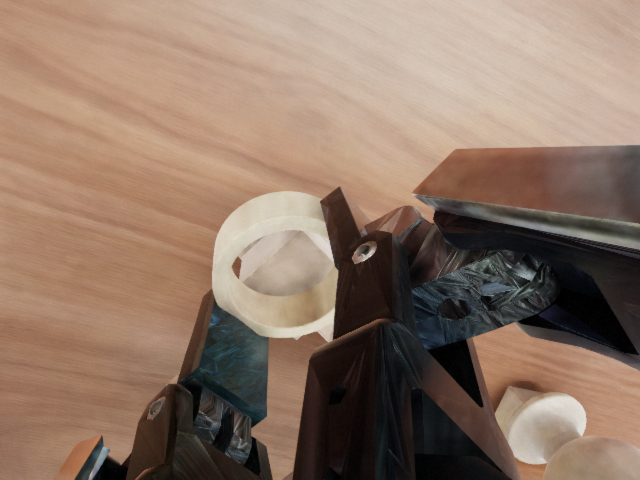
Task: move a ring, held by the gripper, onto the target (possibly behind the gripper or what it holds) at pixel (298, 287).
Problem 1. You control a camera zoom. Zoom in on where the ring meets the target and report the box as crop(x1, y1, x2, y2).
crop(90, 50, 460, 420)
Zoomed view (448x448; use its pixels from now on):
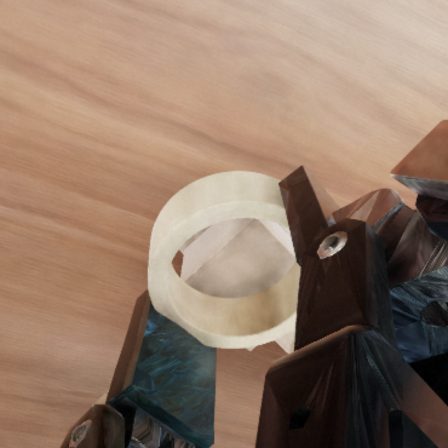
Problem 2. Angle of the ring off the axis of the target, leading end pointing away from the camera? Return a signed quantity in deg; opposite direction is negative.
-14
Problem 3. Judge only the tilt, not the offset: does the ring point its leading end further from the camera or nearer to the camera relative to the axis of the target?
Nearer
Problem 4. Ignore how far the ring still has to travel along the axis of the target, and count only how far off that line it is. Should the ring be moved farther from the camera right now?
Yes
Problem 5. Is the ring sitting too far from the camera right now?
No
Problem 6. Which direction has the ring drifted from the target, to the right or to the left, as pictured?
It has drifted to the left.
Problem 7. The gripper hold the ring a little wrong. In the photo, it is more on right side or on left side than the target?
Left side
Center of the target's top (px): (252, 287)
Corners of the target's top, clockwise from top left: (177, 287), (256, 216), (325, 287), (250, 353)
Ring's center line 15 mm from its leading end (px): (242, 281)
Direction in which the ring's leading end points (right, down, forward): [-0.17, -0.52, 0.84]
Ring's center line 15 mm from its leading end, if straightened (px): (239, 267)
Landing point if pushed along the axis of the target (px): (233, 235)
